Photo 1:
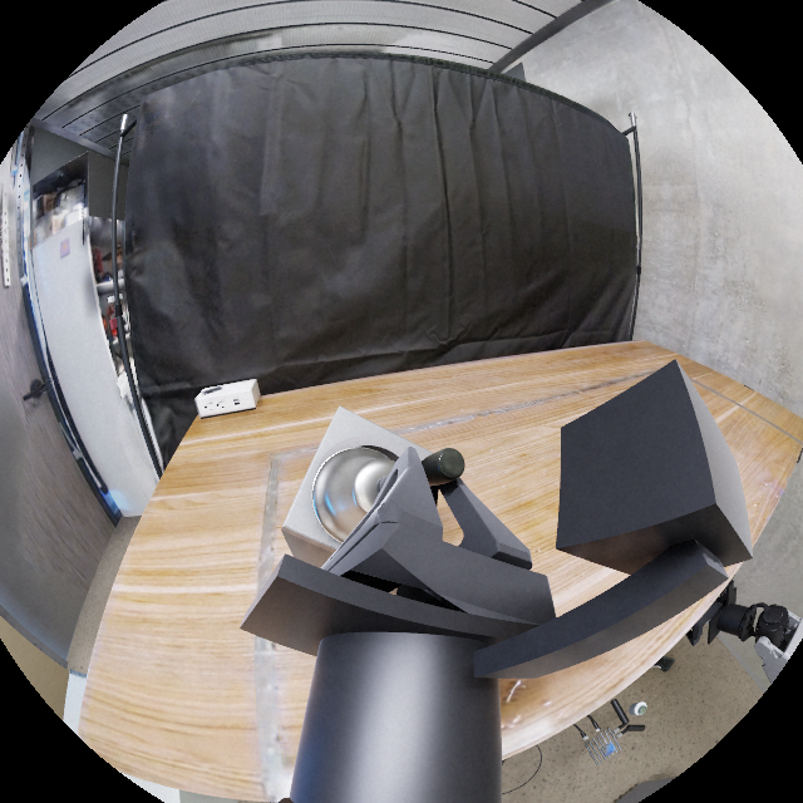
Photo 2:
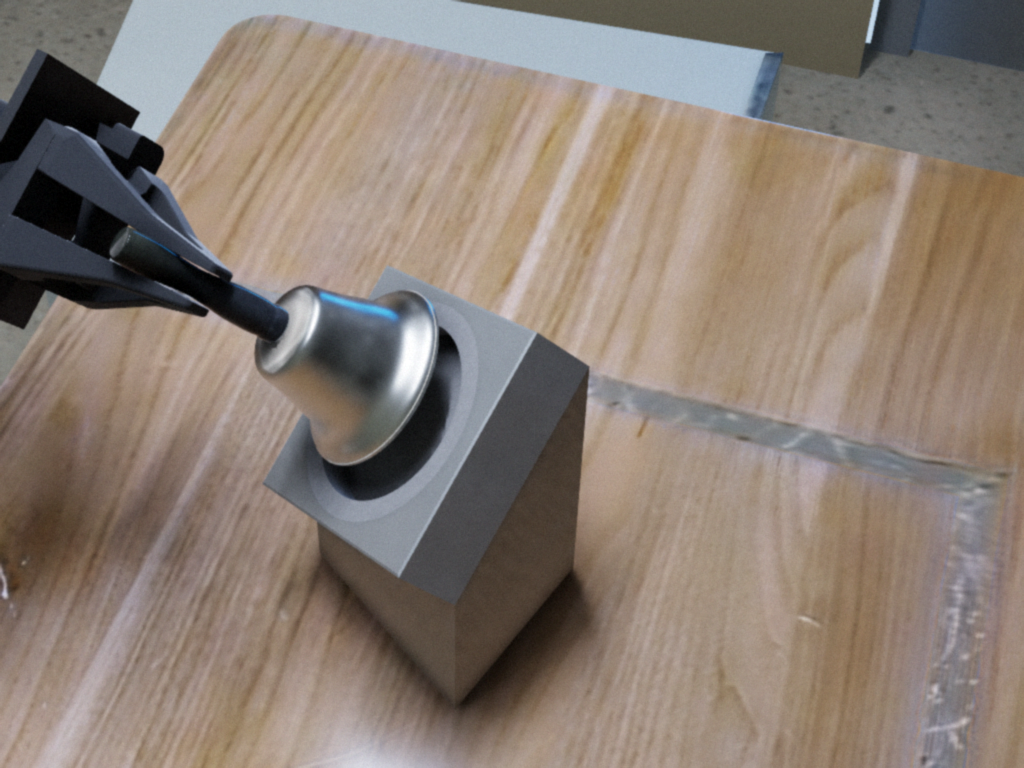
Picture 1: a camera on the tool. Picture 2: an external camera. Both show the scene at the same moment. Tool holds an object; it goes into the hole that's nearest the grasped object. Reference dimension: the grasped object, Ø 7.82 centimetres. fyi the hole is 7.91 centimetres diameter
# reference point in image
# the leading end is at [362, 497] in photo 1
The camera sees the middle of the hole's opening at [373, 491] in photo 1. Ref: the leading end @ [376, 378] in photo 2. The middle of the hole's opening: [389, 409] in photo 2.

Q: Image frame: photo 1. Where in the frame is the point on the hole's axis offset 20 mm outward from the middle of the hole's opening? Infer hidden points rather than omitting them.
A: [382, 486]
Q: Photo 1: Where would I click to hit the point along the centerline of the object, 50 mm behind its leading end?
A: [385, 488]
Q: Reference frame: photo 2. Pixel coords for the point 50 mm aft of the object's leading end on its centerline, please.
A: [279, 326]
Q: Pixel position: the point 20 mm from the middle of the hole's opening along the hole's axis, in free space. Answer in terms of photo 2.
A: [354, 390]
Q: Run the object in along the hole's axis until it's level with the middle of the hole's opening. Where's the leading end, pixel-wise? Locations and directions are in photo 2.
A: [387, 384]
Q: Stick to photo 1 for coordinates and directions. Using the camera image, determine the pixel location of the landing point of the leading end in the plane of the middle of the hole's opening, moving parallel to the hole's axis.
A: [359, 498]
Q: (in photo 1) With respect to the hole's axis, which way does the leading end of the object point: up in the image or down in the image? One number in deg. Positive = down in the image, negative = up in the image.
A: -4.6
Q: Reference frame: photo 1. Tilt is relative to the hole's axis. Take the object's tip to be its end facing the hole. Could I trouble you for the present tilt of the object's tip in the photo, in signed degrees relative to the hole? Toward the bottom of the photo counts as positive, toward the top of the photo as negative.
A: -4.6°
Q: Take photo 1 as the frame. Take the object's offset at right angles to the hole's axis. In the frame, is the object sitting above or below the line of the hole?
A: Below
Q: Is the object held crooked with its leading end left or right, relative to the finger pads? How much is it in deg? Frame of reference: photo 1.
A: Right, 0.4°
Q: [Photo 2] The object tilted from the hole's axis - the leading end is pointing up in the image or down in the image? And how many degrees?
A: Up, 1.6°
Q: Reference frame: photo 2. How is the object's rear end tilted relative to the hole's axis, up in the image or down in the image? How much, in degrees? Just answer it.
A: Down, 1.6°
